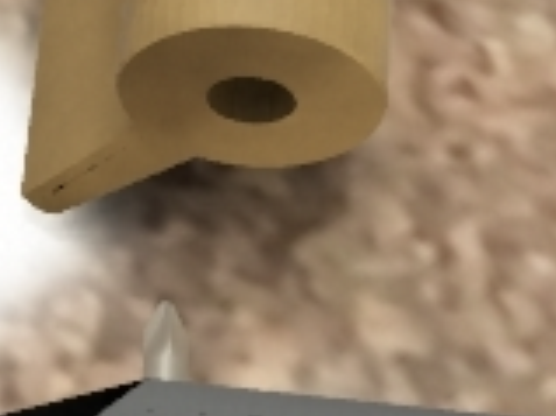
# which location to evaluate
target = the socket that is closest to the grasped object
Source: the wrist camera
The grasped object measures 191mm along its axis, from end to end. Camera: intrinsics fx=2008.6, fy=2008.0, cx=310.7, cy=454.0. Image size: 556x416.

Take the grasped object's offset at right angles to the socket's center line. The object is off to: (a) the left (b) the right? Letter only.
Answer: a

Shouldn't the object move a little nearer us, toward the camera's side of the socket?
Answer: Yes

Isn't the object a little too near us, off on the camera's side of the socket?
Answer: No

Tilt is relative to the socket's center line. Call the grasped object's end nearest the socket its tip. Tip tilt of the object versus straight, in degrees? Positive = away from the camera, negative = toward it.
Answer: +17°

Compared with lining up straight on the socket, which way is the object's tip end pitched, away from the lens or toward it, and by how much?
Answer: Away from the lens, 17°

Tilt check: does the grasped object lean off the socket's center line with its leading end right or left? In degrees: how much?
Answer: left, 3°

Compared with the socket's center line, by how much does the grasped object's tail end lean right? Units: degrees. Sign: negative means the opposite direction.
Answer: +3
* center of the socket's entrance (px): [251, 100]
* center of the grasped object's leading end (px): [167, 303]
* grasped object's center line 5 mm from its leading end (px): [166, 336]
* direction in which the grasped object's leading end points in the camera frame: [-0.03, -0.79, 0.61]
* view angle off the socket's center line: 59°
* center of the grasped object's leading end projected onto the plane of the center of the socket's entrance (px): [184, 120]
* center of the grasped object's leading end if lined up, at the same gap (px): [236, 286]
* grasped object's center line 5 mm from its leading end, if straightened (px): [163, 343]
